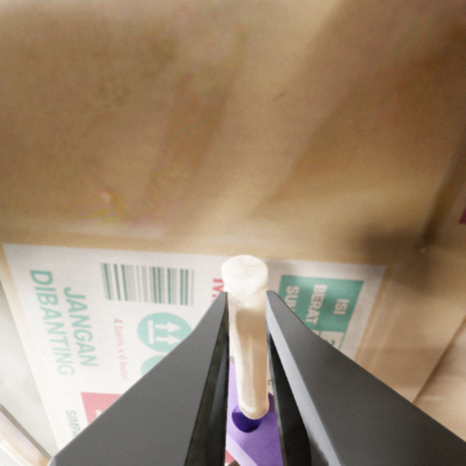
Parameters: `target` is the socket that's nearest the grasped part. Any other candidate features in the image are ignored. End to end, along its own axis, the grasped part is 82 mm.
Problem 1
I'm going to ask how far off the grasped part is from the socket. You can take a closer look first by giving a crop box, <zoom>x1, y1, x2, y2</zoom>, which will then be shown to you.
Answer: <zoom>170, 336, 300, 466</zoom>
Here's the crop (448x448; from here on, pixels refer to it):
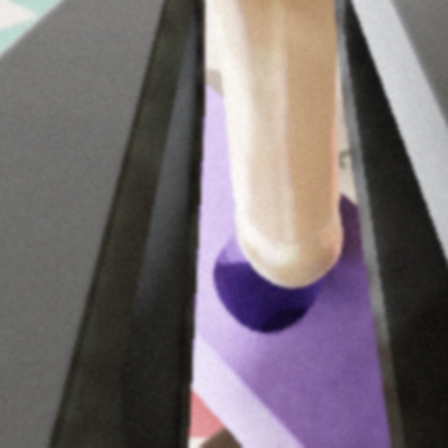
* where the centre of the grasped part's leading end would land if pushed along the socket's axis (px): x=291, y=242
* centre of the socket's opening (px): x=267, y=274
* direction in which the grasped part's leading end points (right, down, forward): [0.07, 0.87, 0.49]
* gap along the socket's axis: 1.5 mm

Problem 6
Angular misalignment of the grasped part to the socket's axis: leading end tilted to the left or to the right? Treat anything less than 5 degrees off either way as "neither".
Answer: left

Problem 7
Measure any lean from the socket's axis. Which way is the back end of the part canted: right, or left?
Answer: It's canted right.
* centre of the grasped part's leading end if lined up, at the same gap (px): x=265, y=268

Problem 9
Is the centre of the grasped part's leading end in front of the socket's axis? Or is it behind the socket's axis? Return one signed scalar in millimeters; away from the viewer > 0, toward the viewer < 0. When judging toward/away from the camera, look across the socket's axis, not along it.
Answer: +3.0
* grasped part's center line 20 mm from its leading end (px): x=282, y=144
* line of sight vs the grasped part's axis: 32 degrees
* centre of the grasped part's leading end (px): x=289, y=236

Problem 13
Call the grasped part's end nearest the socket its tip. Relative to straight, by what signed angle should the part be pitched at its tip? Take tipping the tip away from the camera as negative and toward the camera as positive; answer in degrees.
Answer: +2°

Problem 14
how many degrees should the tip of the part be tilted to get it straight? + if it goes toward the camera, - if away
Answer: +2°
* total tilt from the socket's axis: 8 degrees
